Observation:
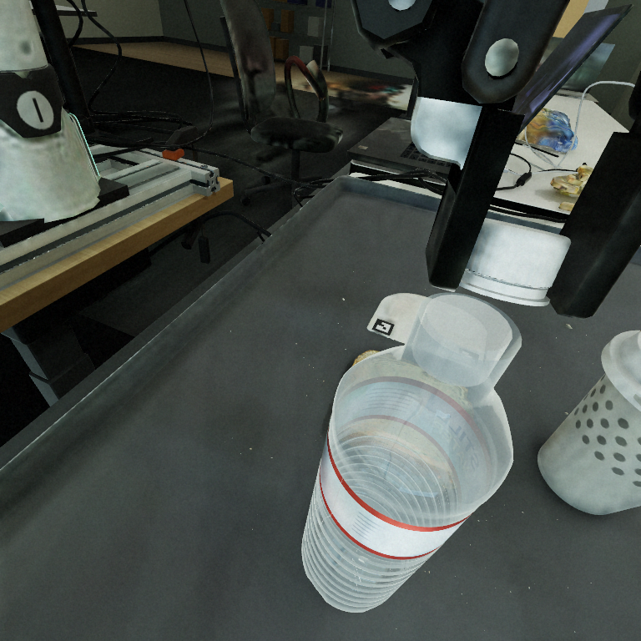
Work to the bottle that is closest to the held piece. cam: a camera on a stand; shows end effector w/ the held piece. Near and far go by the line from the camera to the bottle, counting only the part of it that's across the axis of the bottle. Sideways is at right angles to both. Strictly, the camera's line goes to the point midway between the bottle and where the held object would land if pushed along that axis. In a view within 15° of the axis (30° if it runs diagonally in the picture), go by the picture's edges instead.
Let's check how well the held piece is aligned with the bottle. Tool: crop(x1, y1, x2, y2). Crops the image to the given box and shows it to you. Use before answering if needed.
crop(400, 180, 610, 390)
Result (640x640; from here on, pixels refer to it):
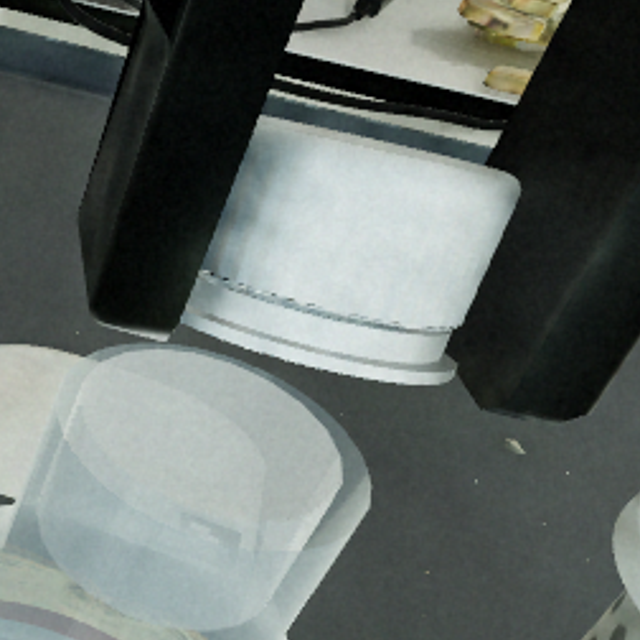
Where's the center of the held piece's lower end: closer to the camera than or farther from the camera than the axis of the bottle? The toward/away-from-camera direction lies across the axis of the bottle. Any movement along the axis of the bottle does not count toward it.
farther
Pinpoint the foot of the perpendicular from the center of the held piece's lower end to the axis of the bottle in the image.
(234, 375)
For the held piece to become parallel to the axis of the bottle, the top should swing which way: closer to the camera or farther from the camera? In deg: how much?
19° closer
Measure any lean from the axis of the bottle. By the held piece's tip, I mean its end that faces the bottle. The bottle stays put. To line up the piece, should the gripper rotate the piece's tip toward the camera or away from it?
Rotate the tip 19° away from the camera.
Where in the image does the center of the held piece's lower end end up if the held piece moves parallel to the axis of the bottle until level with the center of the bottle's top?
(252, 379)
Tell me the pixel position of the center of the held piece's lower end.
(278, 329)
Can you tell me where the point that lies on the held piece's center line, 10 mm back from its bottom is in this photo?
(322, 216)
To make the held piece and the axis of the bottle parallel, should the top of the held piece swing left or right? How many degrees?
5° right
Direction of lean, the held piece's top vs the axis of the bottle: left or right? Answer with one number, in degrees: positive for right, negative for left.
-5
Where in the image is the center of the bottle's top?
(208, 427)
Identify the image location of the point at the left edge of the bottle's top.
(85, 374)
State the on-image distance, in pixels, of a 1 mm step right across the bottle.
12.5
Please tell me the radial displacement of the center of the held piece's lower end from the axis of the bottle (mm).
9.6
